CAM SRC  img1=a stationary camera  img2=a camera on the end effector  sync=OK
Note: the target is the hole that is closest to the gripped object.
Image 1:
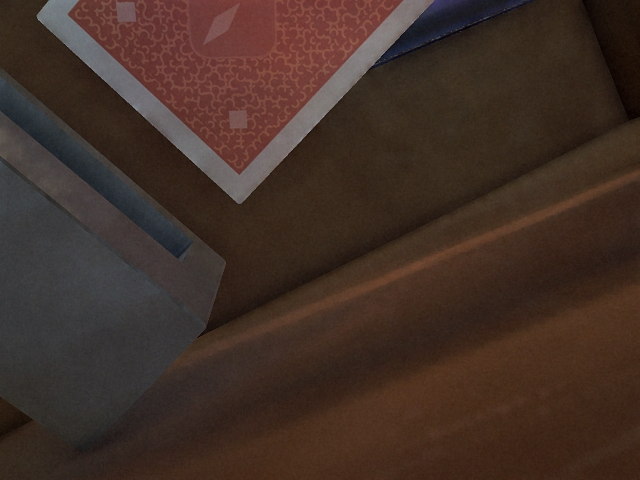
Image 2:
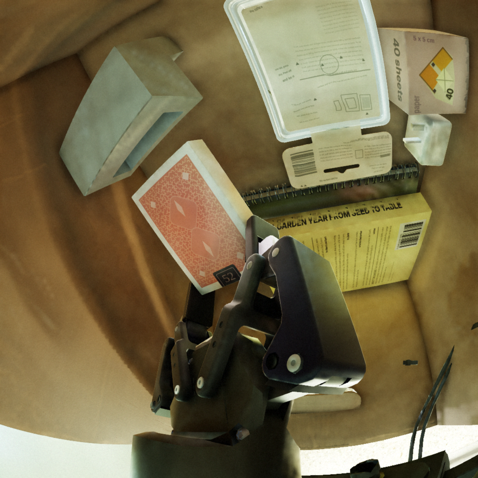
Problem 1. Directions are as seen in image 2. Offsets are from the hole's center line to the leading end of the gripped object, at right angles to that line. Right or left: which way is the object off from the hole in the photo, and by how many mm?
Right, 2 mm
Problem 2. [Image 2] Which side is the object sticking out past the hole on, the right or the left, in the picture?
right
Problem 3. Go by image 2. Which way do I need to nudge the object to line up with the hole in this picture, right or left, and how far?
Left, 2 mm
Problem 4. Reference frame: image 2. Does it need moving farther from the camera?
No.
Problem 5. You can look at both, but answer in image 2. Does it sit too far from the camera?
Yes.
